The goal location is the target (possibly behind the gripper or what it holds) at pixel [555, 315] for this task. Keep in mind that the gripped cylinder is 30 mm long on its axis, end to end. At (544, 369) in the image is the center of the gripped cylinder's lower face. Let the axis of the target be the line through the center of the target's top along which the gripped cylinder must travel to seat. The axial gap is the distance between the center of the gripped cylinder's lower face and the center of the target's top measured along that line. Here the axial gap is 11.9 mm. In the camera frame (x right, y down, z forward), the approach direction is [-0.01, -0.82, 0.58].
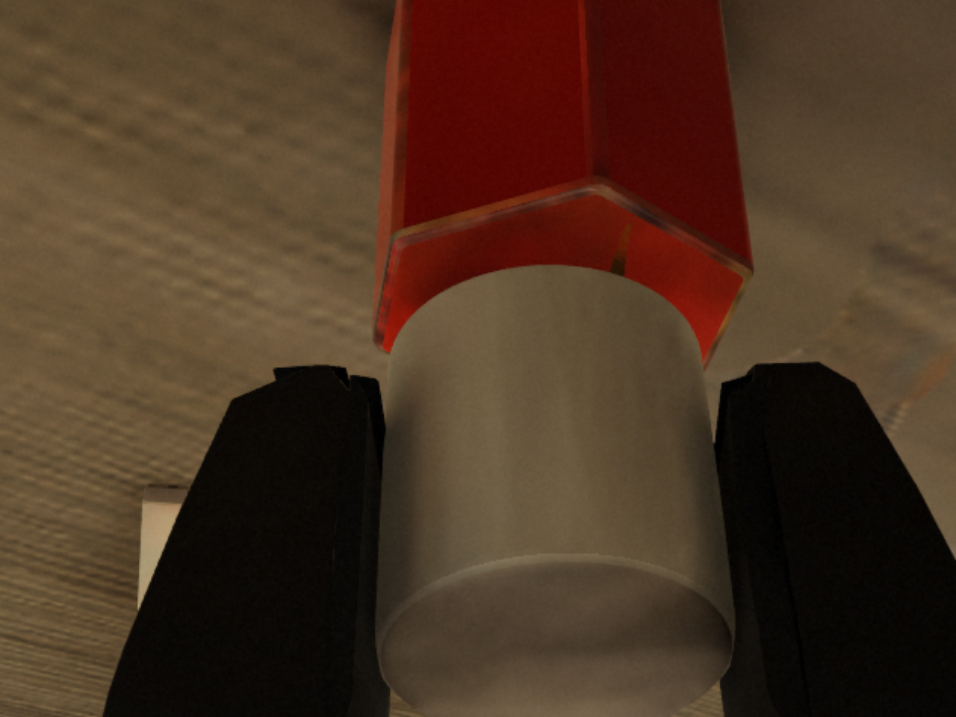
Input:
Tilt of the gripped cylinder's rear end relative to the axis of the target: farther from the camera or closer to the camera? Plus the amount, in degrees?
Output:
closer, 8 degrees
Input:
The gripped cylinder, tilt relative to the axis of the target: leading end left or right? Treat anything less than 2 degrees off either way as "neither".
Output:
neither
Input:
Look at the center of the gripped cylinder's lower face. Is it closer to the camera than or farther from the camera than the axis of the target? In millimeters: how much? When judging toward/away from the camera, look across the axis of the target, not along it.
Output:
closer, 9.0 mm
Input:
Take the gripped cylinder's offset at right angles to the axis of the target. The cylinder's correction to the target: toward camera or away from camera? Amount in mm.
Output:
Away from camera, 9.0 mm.
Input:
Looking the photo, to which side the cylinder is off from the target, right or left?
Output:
Left
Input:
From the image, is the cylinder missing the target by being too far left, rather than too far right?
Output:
Yes
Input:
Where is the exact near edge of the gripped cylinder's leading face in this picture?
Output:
(540, 261)
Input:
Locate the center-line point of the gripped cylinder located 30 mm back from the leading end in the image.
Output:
(555, 659)
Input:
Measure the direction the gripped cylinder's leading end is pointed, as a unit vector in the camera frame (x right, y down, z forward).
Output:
[-0.01, -0.73, 0.68]
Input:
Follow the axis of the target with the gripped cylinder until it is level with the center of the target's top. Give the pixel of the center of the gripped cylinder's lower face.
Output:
(542, 265)
